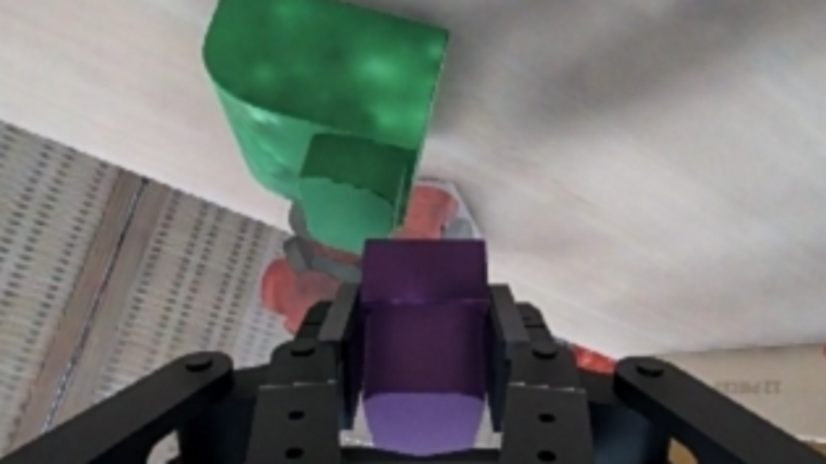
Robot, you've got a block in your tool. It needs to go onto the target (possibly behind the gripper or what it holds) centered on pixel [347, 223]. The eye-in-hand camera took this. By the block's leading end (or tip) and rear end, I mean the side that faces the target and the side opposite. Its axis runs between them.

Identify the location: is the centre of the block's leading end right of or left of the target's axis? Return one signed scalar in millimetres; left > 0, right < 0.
-27.8
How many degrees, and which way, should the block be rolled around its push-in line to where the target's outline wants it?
7° clockwise.
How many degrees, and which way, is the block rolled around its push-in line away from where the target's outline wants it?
7° counterclockwise.
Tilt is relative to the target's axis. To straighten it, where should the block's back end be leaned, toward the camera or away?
It should be leaned away from the camera.
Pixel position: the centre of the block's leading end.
(424,299)
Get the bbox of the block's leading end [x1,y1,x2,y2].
[363, 237, 486, 345]
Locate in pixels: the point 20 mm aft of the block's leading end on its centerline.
(423,363)
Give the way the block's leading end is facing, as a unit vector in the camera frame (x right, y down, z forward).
[0.01, -0.86, 0.51]
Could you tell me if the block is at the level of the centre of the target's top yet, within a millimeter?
no
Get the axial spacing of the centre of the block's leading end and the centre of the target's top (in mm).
17.6
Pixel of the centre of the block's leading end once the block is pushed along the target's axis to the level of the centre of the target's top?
(437,244)
